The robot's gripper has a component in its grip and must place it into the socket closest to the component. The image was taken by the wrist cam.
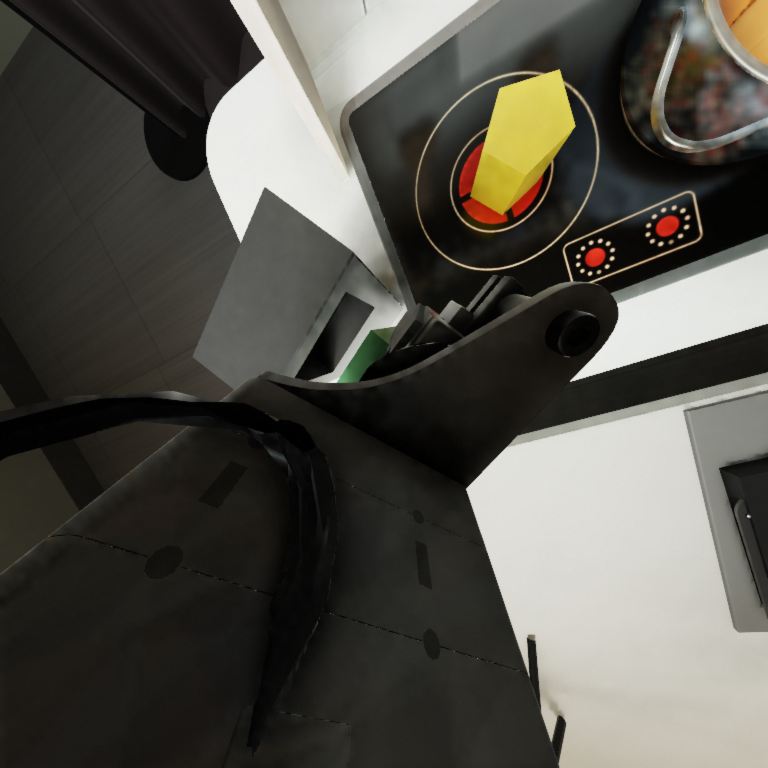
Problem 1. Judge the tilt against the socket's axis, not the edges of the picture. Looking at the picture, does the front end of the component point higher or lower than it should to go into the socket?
higher
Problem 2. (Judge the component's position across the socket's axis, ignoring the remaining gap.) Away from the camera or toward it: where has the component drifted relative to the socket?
Away from it
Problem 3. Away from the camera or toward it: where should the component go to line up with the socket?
Toward it
